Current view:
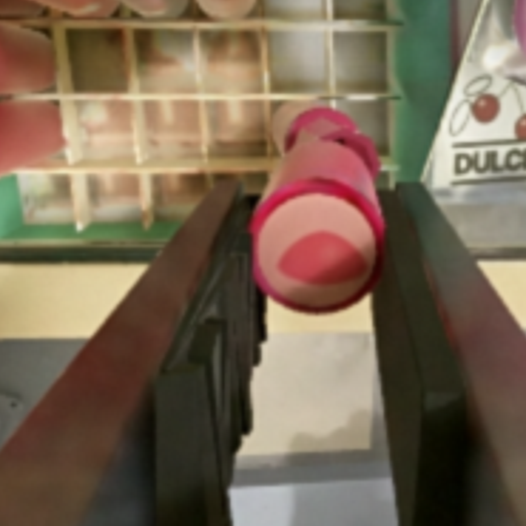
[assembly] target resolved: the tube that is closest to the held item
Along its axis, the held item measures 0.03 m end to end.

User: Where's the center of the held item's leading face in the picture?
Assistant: (320, 191)

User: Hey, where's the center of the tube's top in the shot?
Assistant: (344, 165)

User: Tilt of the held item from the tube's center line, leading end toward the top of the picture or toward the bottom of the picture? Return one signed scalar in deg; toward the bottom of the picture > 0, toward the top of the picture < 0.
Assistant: -3

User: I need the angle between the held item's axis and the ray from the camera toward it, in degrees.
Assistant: 13

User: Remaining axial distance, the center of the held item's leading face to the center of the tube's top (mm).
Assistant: Unclear from nearly end-on: probably 0 to 8 mm. A side view would help.

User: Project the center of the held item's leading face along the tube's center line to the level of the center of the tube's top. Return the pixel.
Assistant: (317, 187)

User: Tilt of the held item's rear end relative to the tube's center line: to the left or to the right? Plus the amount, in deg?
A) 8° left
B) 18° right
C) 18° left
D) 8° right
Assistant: A

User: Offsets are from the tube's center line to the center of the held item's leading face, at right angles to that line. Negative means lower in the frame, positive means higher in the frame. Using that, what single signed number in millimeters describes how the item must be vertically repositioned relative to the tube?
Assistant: +4 mm

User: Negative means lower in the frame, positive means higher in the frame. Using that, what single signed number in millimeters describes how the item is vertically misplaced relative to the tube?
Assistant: -4 mm

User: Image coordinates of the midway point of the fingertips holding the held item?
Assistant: (318, 248)

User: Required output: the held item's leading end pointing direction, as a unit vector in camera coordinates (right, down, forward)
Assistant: [0.03, -0.29, 0.96]

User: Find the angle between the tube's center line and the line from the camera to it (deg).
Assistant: 13

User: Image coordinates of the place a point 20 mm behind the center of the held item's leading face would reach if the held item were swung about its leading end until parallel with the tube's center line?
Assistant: (340, 219)

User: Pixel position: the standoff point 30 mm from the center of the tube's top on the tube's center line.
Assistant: (385, 200)
